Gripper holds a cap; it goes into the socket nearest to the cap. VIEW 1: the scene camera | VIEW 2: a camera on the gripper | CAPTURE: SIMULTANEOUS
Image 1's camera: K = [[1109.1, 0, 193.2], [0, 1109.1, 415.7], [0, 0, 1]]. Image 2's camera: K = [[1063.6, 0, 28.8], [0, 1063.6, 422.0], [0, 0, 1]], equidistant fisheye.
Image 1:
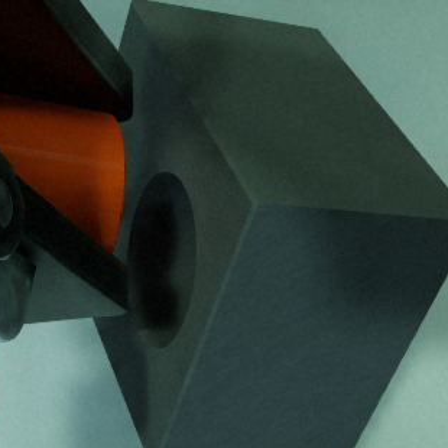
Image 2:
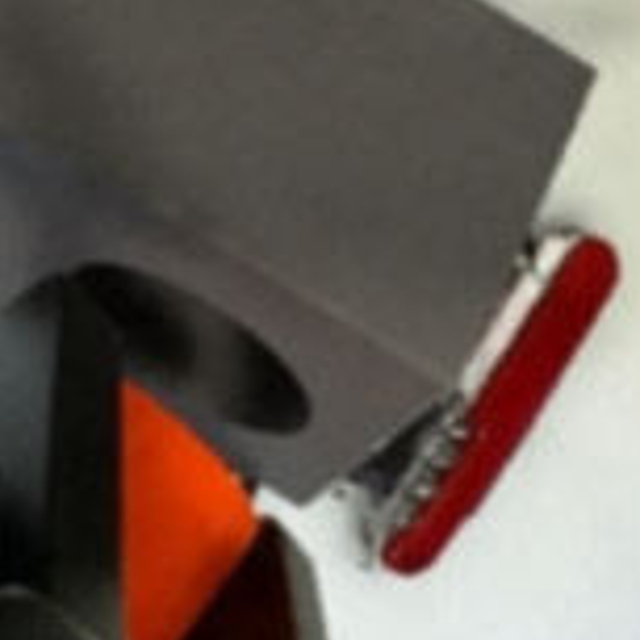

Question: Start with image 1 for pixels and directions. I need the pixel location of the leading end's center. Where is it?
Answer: [94, 206]
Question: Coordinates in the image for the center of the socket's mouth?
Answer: [159, 261]
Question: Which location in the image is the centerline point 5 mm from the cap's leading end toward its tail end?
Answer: [62, 201]
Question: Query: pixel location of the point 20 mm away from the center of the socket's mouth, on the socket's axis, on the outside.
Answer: [38, 253]
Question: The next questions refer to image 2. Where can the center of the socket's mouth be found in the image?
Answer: [187, 353]
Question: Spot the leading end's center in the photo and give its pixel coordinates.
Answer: [130, 443]
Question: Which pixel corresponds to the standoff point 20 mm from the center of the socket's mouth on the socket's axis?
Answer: [80, 520]
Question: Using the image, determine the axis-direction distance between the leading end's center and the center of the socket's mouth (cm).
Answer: 1.35
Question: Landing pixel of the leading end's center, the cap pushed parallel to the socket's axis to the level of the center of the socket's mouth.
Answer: [207, 322]
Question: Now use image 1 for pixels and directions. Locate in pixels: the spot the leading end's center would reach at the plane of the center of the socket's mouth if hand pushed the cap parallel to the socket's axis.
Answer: [177, 213]
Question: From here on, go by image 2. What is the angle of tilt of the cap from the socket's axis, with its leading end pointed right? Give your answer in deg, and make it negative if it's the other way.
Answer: 5
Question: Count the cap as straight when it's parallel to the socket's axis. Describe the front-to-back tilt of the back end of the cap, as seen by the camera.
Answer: Leaning toward the camera
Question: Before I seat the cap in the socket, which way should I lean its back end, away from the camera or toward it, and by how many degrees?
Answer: Away from the camera, by 2 degrees.
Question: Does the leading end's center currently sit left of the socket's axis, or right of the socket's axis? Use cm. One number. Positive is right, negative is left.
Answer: 0.00
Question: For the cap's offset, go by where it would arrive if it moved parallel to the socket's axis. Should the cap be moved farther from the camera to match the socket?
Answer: Yes
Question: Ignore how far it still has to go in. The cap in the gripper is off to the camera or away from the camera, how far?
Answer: To the camera, 9.7 mm.
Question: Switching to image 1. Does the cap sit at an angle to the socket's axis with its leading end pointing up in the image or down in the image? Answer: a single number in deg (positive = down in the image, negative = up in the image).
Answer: 4
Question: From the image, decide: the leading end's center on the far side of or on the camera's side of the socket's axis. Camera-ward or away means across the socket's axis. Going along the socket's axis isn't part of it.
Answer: Camera's side
